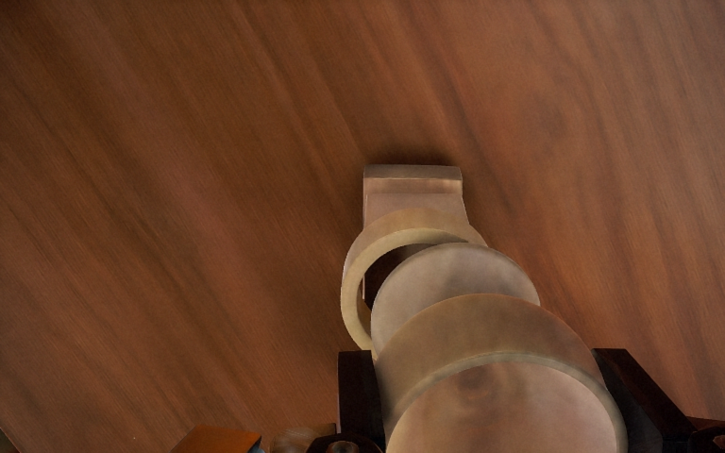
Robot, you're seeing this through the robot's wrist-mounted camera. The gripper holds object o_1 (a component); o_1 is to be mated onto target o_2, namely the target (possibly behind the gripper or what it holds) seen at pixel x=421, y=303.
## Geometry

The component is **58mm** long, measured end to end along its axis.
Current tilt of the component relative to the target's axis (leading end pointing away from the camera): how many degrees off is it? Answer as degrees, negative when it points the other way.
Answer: 0.6
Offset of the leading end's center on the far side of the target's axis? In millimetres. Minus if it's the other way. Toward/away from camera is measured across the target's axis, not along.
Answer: 3.4
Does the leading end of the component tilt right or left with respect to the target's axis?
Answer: Left
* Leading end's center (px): [454, 318]
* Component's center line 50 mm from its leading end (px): [493, 440]
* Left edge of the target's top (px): [340, 313]
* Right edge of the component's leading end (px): [537, 305]
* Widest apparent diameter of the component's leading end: 168 px
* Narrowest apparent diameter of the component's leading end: 148 px
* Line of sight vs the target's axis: 27.4 deg
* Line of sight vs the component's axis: 28.6 deg
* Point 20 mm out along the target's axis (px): [424, 344]
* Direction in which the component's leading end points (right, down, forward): [-0.04, -0.35, 0.93]
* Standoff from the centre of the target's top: 3.5 mm
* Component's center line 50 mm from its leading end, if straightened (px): [475, 444]
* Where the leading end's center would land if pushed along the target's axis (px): [453, 311]
